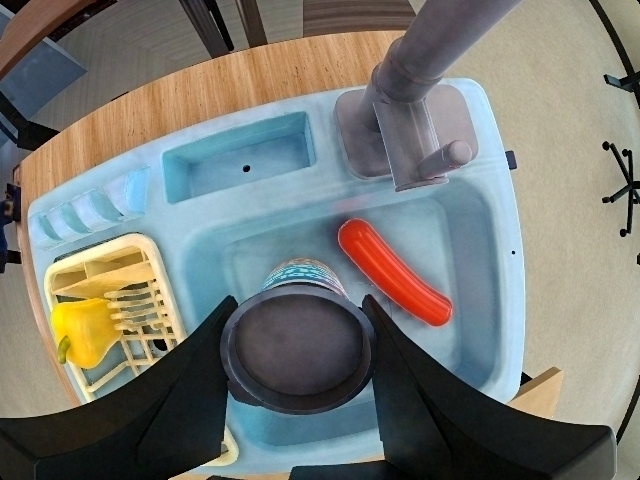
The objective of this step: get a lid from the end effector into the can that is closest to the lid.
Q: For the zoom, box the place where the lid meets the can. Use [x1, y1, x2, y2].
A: [120, 220, 370, 470]
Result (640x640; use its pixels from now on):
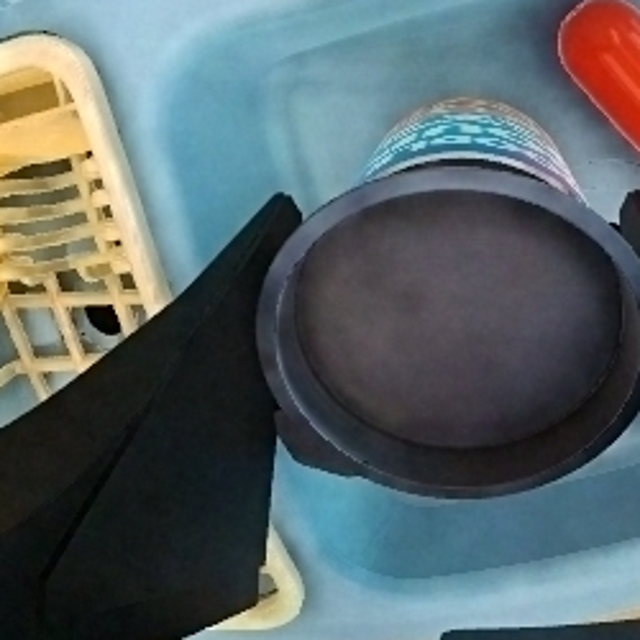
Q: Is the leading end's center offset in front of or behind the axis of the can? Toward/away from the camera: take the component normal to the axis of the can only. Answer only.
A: In front
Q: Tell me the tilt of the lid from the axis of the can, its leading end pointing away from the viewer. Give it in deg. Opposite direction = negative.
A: -7
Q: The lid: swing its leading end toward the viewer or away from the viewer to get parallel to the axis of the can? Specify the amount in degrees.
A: Away, 7°
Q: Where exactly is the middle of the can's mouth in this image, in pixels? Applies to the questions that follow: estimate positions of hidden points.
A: (463, 303)
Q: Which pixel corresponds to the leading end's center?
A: (459, 322)
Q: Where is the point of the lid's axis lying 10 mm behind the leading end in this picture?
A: (457, 354)
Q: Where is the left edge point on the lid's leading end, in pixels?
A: (293, 310)
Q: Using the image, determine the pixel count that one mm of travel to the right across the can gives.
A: 5.1
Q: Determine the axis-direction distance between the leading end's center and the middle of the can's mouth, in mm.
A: 16.1 mm
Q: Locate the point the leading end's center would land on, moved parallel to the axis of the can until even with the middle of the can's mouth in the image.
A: (460, 288)
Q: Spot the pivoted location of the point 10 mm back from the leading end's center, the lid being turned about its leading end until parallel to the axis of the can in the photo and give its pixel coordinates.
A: (458, 348)
